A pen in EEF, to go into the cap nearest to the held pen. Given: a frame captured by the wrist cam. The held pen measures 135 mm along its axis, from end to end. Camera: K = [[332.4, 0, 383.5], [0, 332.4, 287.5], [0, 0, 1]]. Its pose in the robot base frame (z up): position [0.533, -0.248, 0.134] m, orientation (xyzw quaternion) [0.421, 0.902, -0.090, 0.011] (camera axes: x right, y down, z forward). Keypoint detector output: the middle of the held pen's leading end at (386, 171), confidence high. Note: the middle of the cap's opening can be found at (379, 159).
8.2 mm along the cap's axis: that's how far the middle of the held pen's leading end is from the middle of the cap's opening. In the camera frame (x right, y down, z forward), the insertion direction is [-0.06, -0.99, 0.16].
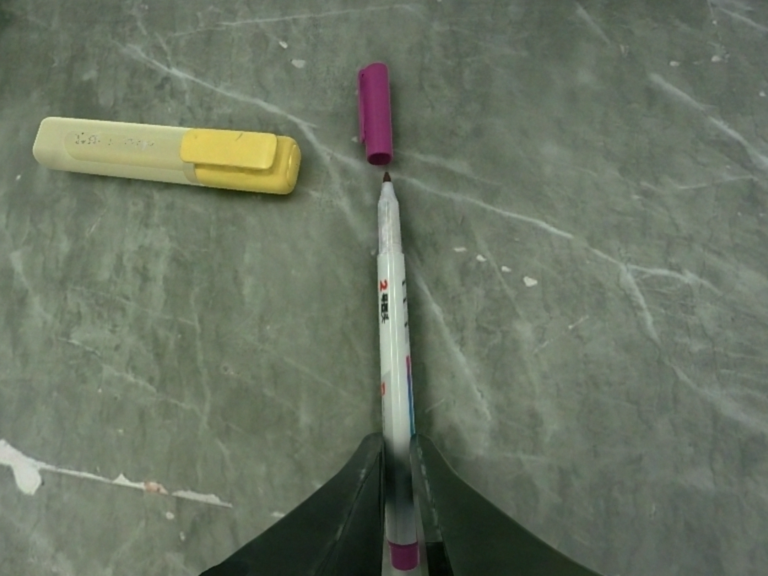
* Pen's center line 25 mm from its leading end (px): (389, 230)
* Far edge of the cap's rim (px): (380, 165)
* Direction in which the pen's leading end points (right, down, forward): [-0.04, -0.98, 0.22]
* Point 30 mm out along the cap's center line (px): (383, 228)
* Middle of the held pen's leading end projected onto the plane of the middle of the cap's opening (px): (385, 152)
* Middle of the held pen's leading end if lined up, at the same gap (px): (380, 177)
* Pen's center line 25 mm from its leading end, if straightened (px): (390, 232)
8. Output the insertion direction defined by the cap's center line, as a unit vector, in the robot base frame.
[-0.73, -0.69, 0.00]
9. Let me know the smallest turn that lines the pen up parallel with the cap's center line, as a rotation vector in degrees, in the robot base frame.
[-2, 3, 1]
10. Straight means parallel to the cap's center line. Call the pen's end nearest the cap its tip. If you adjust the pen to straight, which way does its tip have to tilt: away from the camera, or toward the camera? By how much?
Toward the camera, 4 degrees
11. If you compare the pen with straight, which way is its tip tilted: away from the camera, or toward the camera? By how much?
Away from the camera, 4 degrees
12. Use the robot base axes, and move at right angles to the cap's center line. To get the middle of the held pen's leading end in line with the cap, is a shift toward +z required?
No
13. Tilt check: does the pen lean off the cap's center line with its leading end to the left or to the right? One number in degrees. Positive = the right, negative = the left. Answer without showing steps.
+1
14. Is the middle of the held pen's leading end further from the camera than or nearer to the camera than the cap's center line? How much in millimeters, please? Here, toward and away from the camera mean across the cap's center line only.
4 mm nearer
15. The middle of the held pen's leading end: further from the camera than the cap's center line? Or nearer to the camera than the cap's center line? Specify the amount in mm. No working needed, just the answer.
4 mm nearer
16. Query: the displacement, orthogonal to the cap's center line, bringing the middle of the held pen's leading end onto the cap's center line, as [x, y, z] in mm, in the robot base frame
[1.9, -2.0, -4.3]
